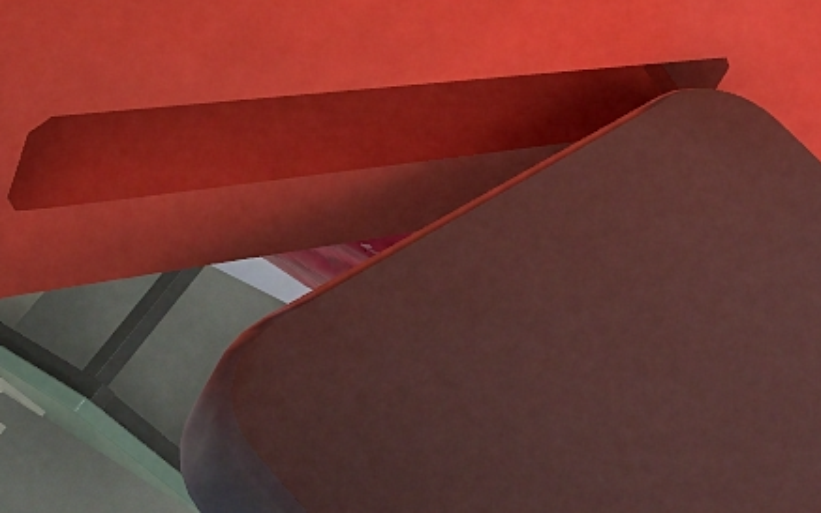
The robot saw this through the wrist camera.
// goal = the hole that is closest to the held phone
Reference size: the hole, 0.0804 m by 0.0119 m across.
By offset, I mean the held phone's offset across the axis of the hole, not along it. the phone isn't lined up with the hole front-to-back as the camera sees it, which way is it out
forward, toward the camera
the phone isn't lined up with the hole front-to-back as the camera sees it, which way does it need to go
back, away from the camera
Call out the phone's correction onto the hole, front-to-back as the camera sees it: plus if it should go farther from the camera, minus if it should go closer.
+3 mm
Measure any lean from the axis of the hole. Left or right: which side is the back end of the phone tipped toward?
Right
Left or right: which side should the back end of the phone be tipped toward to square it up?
Left
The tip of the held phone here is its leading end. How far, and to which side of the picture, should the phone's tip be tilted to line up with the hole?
11° to the right
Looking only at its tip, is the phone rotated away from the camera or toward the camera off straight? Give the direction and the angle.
Toward the camera, 14°
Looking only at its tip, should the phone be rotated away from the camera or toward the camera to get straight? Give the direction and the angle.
Away from the camera, 14°
